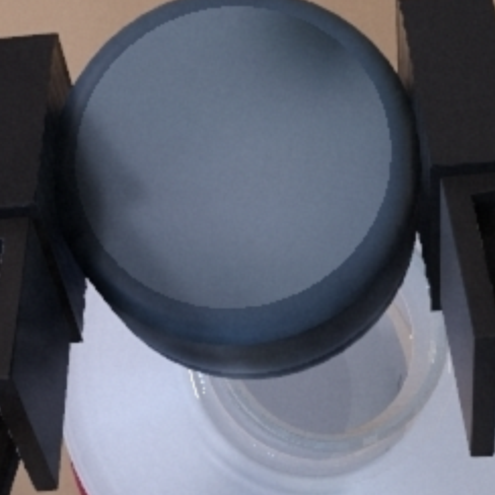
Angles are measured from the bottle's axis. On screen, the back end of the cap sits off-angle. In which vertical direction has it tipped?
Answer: Up
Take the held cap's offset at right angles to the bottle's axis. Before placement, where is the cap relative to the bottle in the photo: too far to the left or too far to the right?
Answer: It's too far to the left.
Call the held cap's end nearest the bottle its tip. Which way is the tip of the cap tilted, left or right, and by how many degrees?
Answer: Right, 7 degrees
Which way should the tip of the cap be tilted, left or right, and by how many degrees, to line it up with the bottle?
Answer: Left, 7 degrees
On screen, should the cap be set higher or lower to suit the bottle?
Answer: lower
